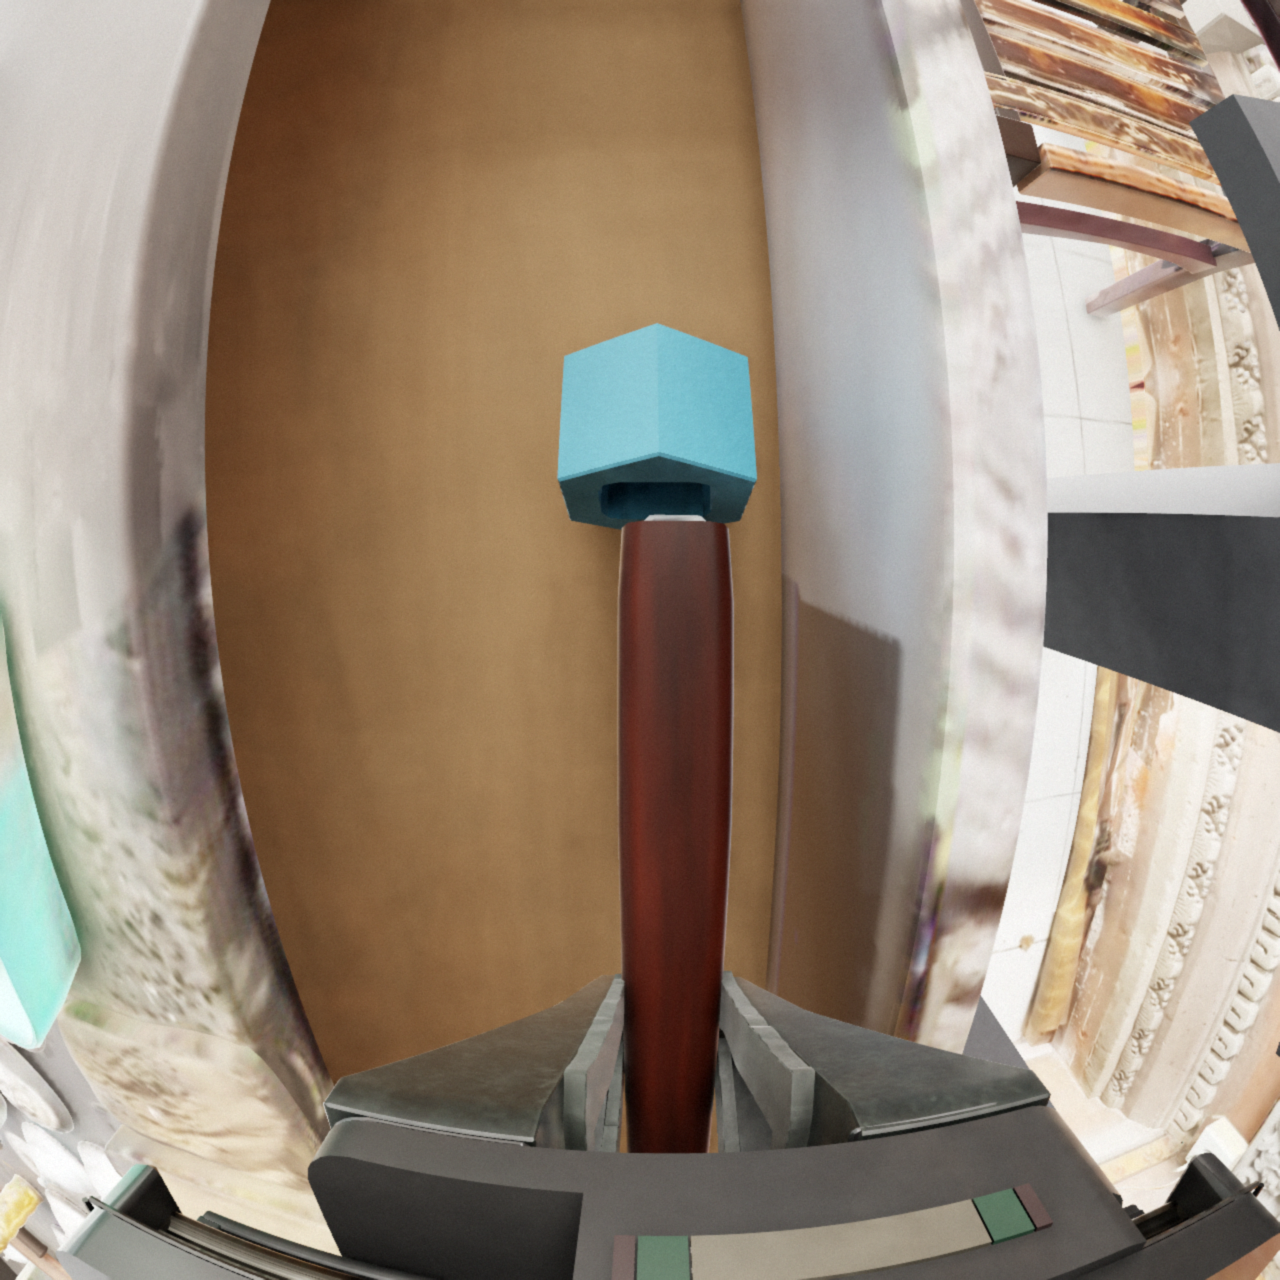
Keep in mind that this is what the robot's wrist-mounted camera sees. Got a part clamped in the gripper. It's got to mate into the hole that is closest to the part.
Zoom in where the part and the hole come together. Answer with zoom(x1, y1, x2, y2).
zoom(270, 250, 890, 870)
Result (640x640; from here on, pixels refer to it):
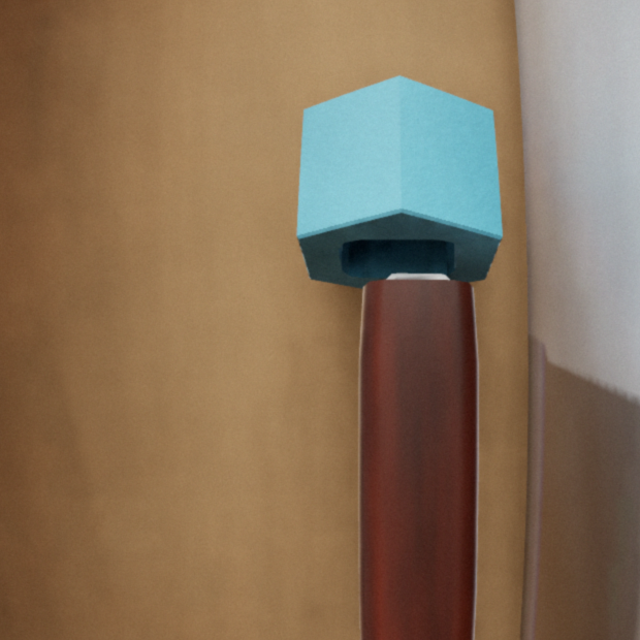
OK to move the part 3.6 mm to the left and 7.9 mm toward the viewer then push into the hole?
No. That move goes the wrong way. Move the part 3.6 mm to the left and 7.9 mm away from the viewer. Then push it straight in.
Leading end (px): (417, 280)
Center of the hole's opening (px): (398, 260)
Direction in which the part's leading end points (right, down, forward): [0.01, -0.98, 0.18]
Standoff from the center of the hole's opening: 7.4 mm
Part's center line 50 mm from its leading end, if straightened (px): (419, 551)
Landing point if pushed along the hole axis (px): (417, 244)
